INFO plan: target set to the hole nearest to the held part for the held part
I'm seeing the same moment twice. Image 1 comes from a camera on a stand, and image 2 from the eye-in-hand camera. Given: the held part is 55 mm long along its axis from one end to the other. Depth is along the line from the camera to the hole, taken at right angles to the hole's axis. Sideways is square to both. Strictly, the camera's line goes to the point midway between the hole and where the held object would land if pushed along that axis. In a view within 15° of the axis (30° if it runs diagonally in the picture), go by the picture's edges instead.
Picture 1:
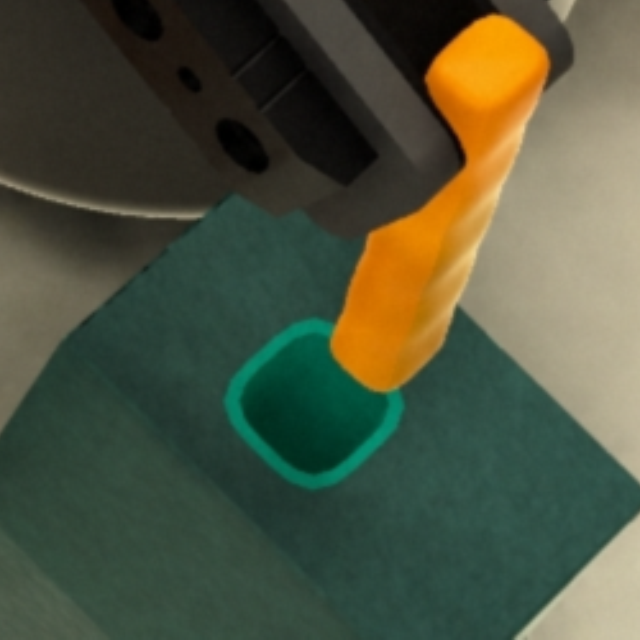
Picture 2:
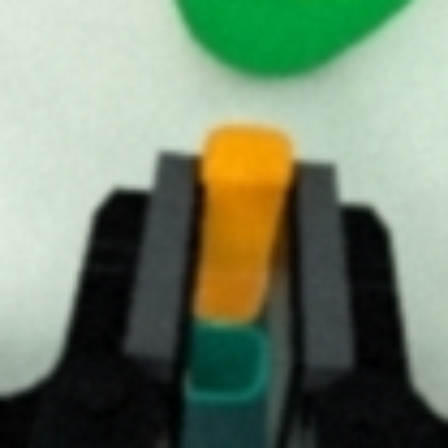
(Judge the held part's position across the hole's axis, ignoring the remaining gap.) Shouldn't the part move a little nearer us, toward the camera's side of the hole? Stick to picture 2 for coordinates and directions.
Yes
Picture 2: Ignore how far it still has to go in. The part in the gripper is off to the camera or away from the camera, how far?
Away from the camera, 2.3 mm.
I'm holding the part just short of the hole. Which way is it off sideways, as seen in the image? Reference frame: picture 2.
Right.
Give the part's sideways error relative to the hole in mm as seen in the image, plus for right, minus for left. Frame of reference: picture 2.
+2.0 mm
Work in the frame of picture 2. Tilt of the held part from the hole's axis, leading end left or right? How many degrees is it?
3° left
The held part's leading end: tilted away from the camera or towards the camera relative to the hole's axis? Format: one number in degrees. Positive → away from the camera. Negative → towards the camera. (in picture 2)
+9
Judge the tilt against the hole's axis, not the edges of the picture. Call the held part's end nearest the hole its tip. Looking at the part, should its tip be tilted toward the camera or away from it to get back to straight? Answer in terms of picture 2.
toward
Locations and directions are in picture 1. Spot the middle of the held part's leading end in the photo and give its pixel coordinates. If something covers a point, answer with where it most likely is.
(383, 348)
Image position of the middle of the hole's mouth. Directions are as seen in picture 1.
(314, 403)
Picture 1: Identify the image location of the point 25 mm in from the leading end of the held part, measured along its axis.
(430, 223)
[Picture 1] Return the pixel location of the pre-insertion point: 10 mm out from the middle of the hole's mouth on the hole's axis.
(346, 362)
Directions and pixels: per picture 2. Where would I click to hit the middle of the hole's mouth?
(216, 360)
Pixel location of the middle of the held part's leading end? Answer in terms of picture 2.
(226, 299)
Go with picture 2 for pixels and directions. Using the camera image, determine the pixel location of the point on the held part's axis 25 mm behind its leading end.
(235, 244)
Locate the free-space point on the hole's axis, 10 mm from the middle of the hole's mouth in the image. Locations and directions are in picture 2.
(215, 337)
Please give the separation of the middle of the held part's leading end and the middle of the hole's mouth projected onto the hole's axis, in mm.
19.8
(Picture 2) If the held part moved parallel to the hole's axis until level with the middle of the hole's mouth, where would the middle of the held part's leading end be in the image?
(227, 348)
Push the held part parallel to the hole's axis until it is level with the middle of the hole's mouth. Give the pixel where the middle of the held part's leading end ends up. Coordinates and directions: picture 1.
(320, 429)
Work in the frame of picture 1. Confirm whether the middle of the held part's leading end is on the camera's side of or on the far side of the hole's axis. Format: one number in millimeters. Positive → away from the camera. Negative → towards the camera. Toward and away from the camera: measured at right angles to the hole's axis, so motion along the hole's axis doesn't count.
-2.2
